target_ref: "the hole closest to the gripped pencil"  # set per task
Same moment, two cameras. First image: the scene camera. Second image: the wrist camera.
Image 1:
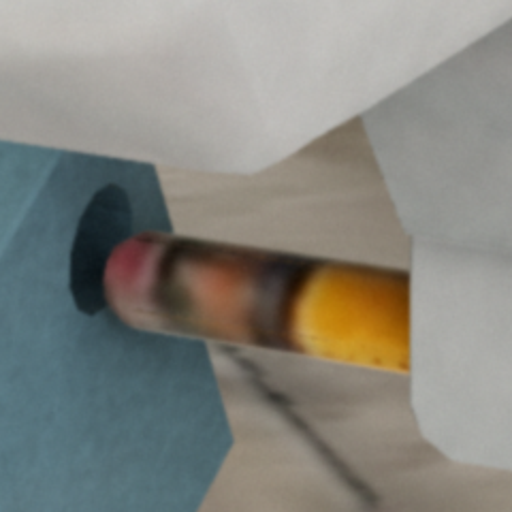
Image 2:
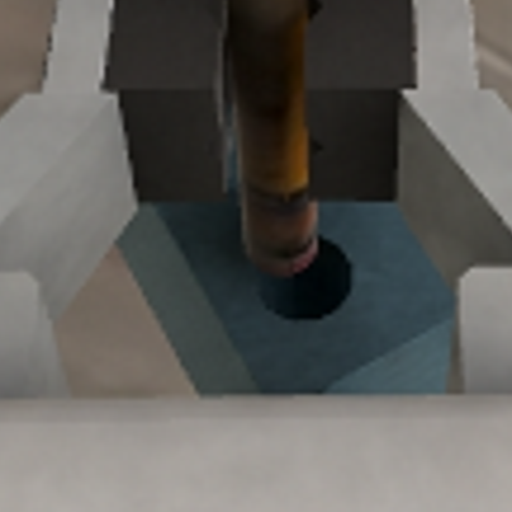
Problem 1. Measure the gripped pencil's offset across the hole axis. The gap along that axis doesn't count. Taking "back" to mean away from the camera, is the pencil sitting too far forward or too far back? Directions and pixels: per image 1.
too far back

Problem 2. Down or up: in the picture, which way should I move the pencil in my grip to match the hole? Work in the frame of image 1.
up

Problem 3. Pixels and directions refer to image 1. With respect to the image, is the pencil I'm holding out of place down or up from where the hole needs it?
down

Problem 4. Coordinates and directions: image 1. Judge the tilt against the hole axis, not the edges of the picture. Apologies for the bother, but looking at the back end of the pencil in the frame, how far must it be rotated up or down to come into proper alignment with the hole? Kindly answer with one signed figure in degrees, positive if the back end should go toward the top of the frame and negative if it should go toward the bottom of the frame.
-3°

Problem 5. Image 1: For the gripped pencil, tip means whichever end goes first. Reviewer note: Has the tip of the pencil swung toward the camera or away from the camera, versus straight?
The tip has swung 2° away from the camera.
